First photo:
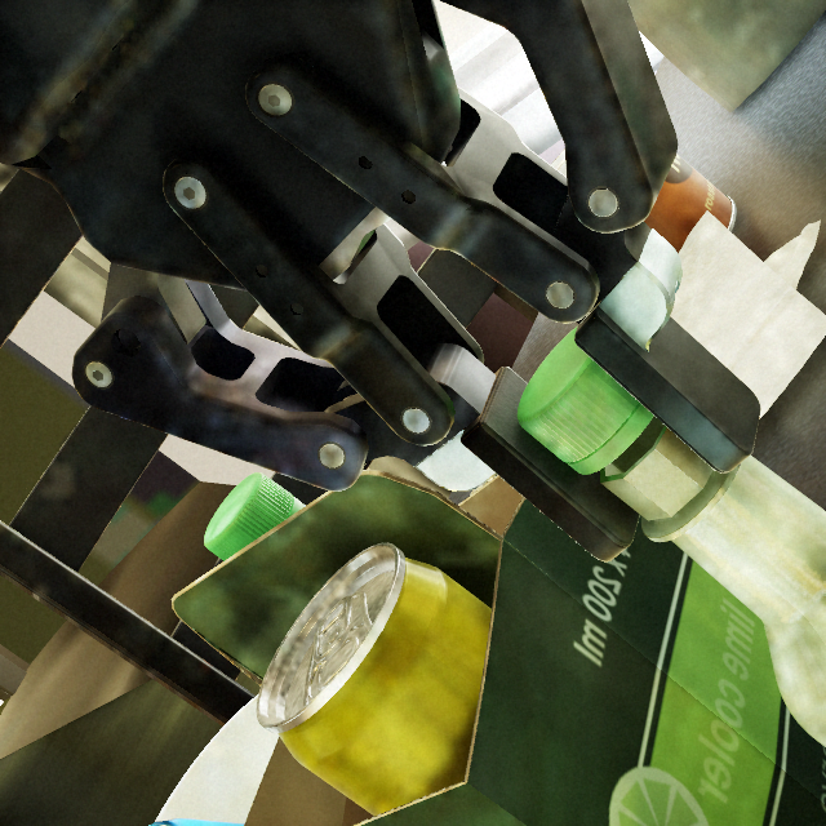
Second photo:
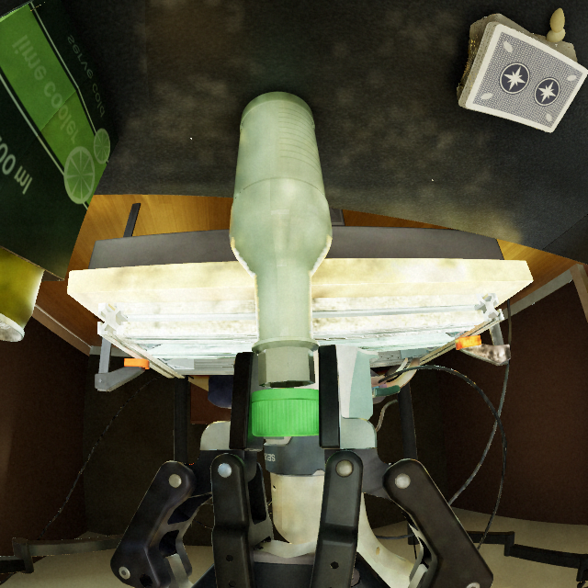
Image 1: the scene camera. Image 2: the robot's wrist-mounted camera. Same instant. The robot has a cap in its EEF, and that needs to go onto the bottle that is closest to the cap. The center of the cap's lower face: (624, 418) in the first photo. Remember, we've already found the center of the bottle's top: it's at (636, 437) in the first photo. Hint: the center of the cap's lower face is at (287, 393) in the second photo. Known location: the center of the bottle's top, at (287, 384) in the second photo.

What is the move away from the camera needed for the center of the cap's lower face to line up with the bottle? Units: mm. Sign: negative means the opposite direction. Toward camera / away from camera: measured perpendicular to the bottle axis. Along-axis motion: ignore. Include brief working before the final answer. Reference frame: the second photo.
The second photo: leading end at (287, 393), bottle at (287, 384)
The first photo: leading end at (624, 418), bottle at (636, 437)
Let g be the gap along the axis, d the offset away from the second photo's camera, and s the offset to the right in the second photo
s ≈ 0.0 mm
In the second photo it looks 3.3 mm out along the axis: 0.99 g + 0.13 d = 3.3
In the first photo it looks -1.3 mm across the axis (down is positive): 0.64 d - 0.77 s = -1.3
Solving: g = 3.6 mm, d = -2.0 mm
Final answer: 2.0
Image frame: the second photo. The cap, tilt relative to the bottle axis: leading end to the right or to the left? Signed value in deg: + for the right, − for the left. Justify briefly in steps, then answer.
Leading end at (287, 393)
10 mm back along its center line: (288, 420)
If it were straight, that would be at (289, 420)
The difference has a component of 0.8 px to the left
At about 2.8 px/mm, that's 0.8 / 2.8 = 0.3 mm
Its back end leans asin(0.3 / 10) = 2° that way, so its leading end points to the right
Final answer: 2
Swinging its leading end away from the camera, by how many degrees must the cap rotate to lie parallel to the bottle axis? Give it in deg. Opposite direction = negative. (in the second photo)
-2
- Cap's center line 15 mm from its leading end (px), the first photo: (563, 369)
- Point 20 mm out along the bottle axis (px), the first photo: (556, 372)
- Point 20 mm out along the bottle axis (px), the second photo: (290, 437)
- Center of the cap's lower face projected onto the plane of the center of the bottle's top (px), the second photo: (287, 383)
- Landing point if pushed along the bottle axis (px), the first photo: (638, 430)
